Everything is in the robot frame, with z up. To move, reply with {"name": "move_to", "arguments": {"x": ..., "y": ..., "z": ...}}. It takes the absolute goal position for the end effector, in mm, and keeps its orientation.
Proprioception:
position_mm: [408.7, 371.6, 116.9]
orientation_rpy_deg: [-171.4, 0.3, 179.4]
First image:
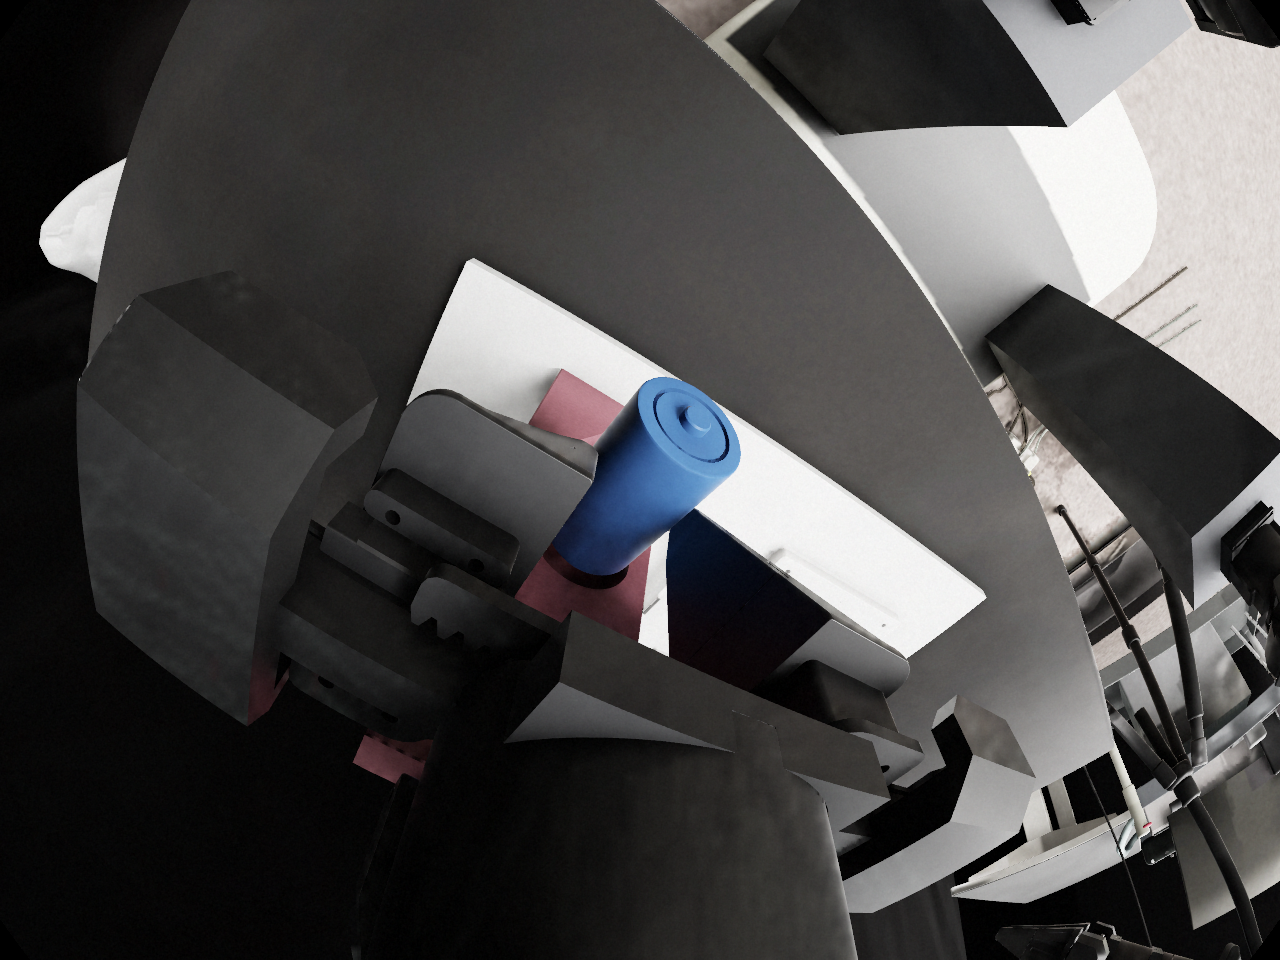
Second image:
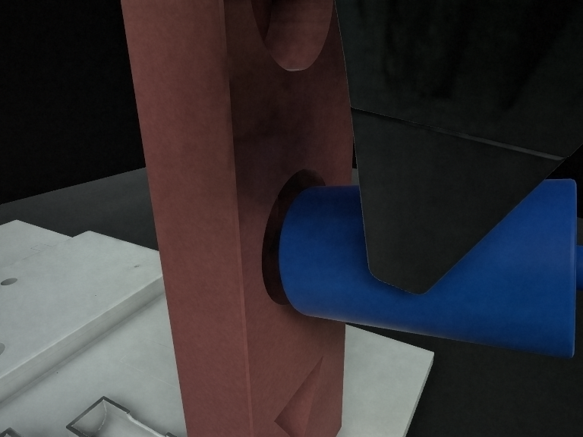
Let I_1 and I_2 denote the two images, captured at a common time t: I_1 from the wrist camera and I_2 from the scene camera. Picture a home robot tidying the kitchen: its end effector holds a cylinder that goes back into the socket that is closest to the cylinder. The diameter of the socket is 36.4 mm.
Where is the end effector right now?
[408.7, 371.6, 116.9]
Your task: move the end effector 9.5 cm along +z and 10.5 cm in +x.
{"name": "move_to", "arguments": {"x": 513.7, "y": 371.6, "z": 211.9}}
